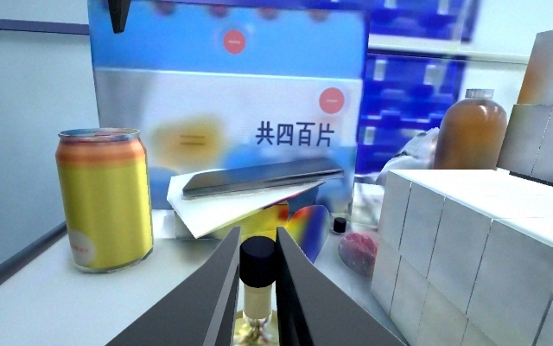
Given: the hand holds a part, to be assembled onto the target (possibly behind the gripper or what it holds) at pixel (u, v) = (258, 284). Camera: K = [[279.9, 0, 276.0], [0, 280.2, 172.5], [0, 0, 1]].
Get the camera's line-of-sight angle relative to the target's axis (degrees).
53°
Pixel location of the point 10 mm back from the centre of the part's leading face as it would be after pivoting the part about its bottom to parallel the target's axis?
[259, 252]
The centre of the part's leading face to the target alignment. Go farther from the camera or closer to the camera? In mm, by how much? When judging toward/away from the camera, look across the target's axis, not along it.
Farther, 0.7 mm
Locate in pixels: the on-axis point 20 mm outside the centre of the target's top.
[259, 240]
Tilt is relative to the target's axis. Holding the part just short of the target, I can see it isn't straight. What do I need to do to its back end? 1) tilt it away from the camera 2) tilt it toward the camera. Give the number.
1
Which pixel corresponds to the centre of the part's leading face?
[258, 274]
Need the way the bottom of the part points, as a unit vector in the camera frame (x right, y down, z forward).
[-0.05, 0.93, 0.36]
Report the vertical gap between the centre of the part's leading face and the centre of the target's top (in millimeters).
5.1 mm
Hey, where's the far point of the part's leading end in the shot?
[258, 262]
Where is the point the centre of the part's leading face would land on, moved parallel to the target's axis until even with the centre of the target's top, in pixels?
[258, 285]
